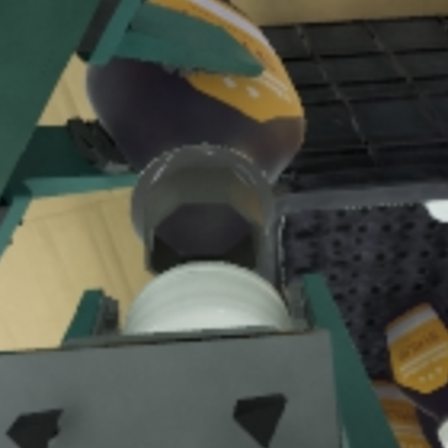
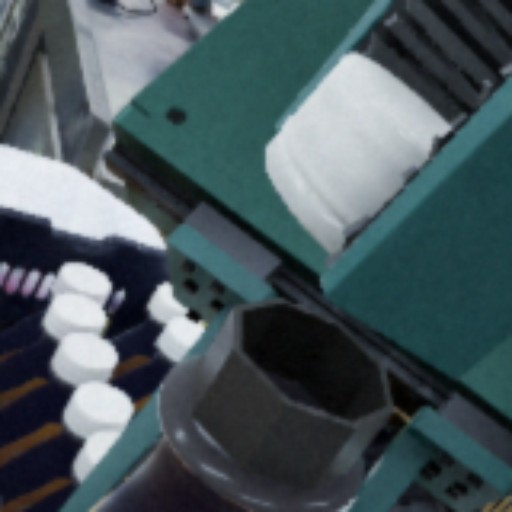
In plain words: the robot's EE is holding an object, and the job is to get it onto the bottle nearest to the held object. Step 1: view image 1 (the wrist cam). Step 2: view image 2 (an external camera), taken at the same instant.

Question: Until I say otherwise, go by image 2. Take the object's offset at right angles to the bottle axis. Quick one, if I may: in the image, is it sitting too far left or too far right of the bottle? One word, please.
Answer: left

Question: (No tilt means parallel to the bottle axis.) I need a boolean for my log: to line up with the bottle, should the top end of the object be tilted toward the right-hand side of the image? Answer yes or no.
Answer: no

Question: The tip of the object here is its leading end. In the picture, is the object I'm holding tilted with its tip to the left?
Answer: Yes

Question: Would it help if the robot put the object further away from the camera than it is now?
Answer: Yes

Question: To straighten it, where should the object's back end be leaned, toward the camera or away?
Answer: It should be leaned toward the camera.
